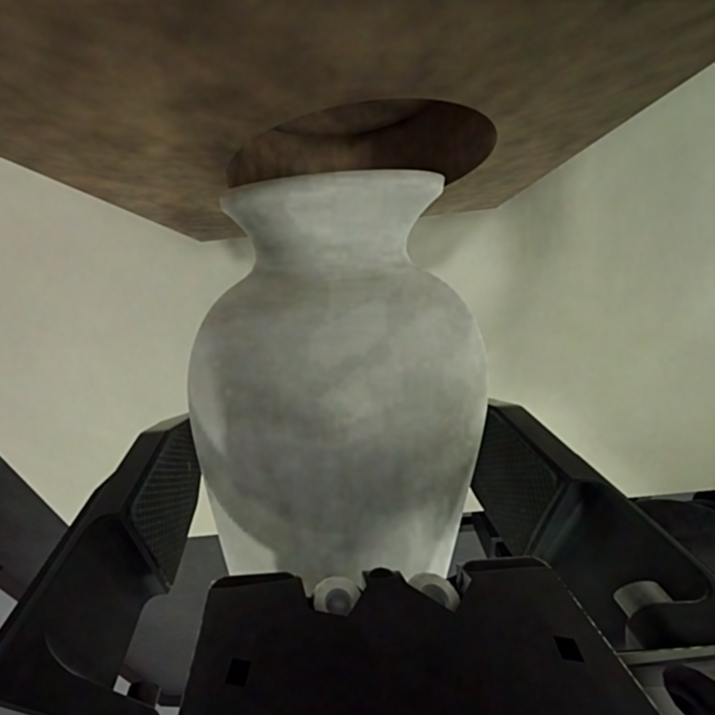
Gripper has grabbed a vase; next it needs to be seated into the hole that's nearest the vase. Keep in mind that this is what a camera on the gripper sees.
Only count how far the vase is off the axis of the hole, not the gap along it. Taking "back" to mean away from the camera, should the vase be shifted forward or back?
back
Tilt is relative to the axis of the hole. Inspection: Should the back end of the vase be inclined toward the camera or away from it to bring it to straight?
The back end should be inclined 10° toward the camera.
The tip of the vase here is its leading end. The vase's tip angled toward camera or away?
toward
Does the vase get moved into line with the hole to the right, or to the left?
right
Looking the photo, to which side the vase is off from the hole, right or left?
Left
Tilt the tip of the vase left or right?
Left
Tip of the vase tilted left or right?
Right
